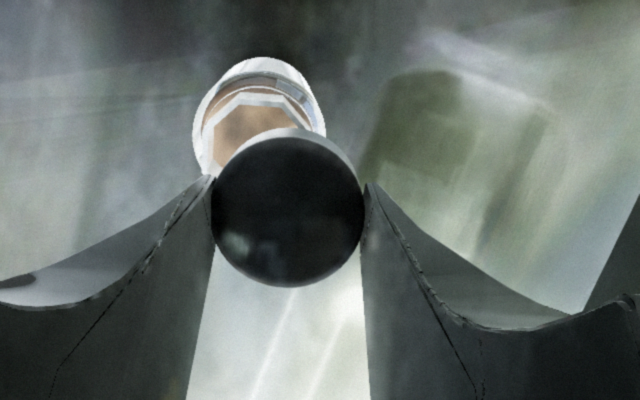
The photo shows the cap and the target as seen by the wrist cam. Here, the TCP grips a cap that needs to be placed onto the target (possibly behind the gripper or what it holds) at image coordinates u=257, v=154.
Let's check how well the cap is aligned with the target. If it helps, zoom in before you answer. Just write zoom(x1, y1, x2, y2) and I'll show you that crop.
zoom(150, 80, 420, 350)
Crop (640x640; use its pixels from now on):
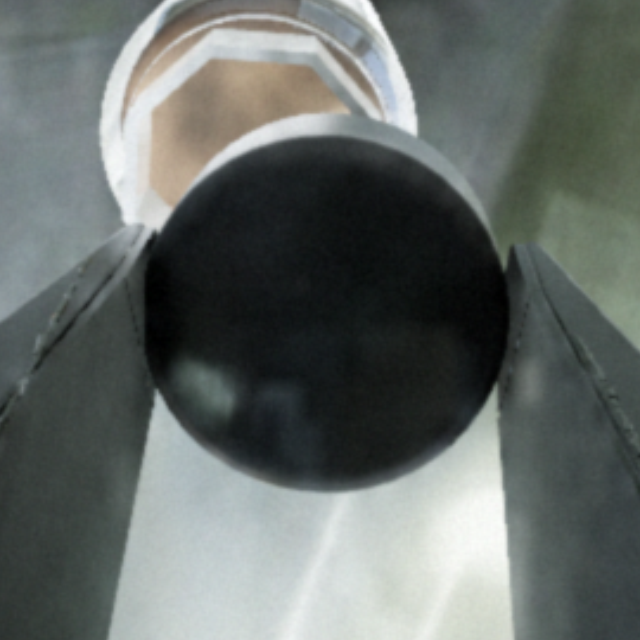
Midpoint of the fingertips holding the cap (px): (331, 220)
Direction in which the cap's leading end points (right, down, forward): [-0.01, -0.22, 0.97]
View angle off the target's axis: 13°
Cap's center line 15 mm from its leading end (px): (326, 313)
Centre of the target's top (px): (254, 176)
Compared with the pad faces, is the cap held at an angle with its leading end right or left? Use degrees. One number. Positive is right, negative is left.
0
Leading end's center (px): (331, 279)
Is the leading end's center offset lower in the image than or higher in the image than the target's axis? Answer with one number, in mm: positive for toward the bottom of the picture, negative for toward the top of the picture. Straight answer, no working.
9.9
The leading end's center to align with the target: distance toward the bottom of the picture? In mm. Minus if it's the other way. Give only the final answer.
-9.9
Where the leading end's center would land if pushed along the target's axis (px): (329, 258)
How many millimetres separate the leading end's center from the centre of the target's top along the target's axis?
Hard to tell from nearly end-on: roughly 0 to 16 mm. A side view would help.
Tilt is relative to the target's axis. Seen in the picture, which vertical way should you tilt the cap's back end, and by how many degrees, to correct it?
Down, 4°
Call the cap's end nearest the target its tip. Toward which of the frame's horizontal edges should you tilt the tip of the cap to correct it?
Toward the top edge
